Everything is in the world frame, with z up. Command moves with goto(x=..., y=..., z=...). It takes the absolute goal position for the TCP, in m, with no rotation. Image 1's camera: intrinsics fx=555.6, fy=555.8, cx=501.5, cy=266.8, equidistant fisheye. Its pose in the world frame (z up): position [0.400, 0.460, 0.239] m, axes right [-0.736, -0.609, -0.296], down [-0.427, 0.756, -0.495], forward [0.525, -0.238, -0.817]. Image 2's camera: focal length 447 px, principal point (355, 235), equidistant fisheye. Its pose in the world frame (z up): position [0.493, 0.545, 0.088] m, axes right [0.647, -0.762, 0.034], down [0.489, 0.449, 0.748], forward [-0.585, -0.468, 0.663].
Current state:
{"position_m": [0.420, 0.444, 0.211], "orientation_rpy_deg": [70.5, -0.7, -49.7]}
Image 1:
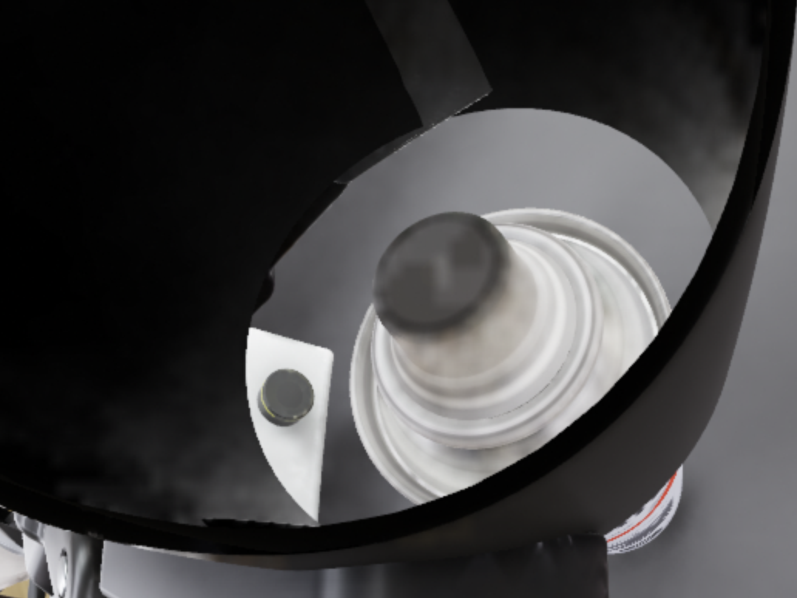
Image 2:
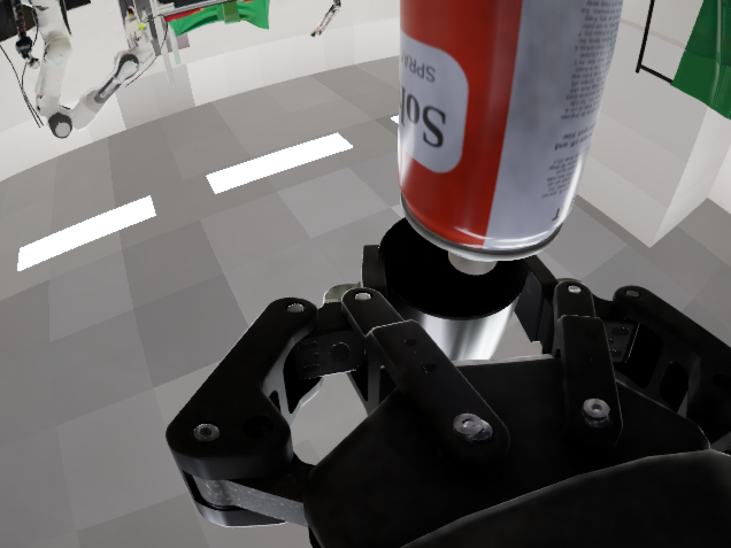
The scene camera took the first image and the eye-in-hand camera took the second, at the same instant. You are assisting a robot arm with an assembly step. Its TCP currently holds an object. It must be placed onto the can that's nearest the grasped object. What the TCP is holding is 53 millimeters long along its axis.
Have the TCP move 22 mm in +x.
goto(x=0.442, y=0.444, z=0.211)
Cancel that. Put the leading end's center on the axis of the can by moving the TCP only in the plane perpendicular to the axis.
goto(x=0.427, y=0.442, z=0.211)
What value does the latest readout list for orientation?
[70.5, -0.7, -49.7]
